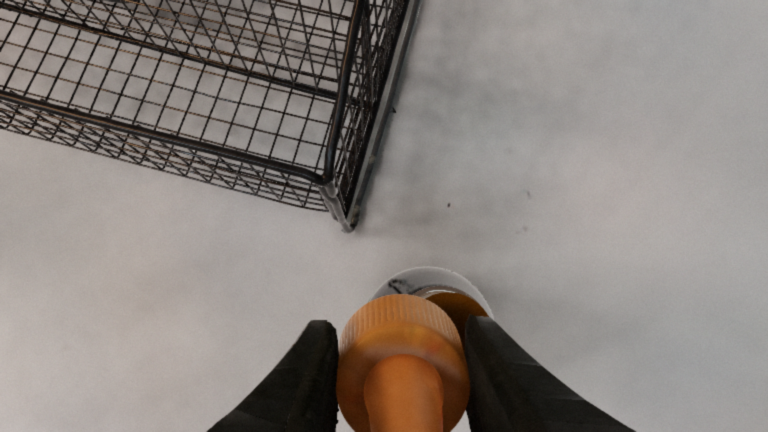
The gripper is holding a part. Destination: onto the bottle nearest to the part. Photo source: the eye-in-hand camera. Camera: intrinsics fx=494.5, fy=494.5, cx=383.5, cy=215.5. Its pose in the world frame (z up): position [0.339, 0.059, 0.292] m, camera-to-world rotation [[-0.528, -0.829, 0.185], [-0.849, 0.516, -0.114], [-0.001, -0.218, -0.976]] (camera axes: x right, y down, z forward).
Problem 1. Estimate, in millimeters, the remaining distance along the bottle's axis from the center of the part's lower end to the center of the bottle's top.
Hard to tell when looking along the axis: about 3 to 18 mm. A side view would help.
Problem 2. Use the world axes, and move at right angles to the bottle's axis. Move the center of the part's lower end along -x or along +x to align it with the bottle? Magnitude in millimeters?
-x, 4.6 mm
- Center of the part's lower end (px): (399, 352)
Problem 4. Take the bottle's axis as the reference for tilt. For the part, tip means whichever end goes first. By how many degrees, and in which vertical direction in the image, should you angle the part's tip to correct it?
21° down
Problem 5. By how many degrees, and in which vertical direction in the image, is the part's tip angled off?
21° up
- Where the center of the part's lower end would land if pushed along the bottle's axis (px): (398, 350)
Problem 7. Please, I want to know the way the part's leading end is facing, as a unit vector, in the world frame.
[0.30, -0.18, -0.94]
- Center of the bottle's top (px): (449, 338)
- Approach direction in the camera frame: [0.00, 0.22, 0.98]
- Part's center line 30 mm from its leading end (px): (405, 415)
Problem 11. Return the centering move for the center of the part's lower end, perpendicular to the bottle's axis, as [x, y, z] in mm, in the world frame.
[-4.6, -13.6, 0.0]
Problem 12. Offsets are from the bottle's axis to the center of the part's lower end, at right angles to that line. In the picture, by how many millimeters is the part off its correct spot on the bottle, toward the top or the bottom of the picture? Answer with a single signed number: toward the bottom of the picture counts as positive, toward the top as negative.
+3.2 mm
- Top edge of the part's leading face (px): (400, 292)
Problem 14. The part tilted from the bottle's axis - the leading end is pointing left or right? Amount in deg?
0°
